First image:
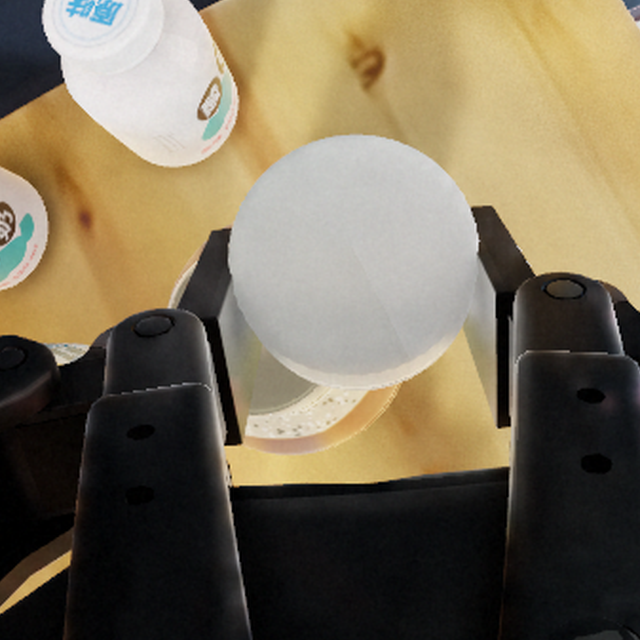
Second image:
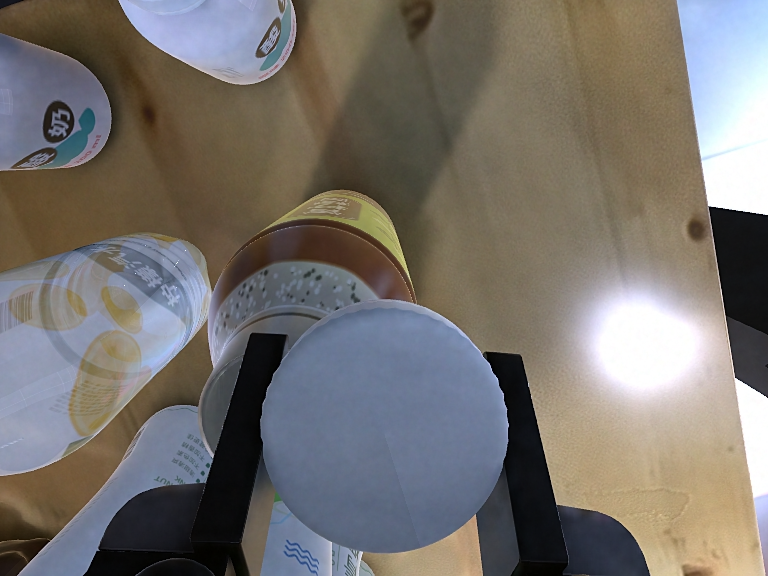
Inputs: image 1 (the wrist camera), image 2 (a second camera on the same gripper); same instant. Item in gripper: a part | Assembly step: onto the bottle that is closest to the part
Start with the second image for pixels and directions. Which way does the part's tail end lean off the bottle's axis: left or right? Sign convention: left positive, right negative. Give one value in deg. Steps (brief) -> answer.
Leading end at (383, 405)
10 mm back along its center line: (384, 422)
If it were straight, that would be at (385, 434)
The difference has a component of 2.8 px left
At about 6.11 px/mm, that's 2.8 / 6.11 = 0.5 mm
Its tail end leans asin(0.5 / 10) = 3° that way, so its leading end points right
Answer: 3

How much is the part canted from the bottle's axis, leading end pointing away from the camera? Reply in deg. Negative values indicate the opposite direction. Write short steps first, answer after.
If it were straight, the part would be seen about 27° from end-on
It's seen about 16° from end-on
Its tail end leans 27 - 16 = 11° toward the camera, so its leading end points away from the camera
Answer: 11

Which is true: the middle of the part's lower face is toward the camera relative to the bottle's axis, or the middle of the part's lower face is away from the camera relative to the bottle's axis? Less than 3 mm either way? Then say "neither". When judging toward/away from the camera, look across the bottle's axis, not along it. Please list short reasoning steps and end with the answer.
Leading end at (383, 405), bottle at (281, 421)
Gap along the axis ≈ 5.3 mm
Pushed straight on, it lands at (383, 392)
Its miss has a component of 43.3 px toward the camera
Scale that way ≈ 4.72 px/mm
Offset = 43.3 / 4.72 = 9.2 mm
Answer: toward
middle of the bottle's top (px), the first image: (252, 329)
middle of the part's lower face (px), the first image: (357, 276)
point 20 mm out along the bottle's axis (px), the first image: (232, 327)
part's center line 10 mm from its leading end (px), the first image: (354, 258)
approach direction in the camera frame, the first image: [0.06, 0.12, 0.99]
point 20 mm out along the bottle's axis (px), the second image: (258, 484)
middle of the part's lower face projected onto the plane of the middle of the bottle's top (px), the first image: (358, 278)

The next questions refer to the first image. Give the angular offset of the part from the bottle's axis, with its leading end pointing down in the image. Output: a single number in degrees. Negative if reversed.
11

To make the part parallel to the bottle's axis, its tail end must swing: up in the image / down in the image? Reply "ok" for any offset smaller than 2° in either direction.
down

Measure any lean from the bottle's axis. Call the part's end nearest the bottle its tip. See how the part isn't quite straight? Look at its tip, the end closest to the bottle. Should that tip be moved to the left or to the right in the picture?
Left

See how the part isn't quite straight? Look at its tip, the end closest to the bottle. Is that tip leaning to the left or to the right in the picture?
Right
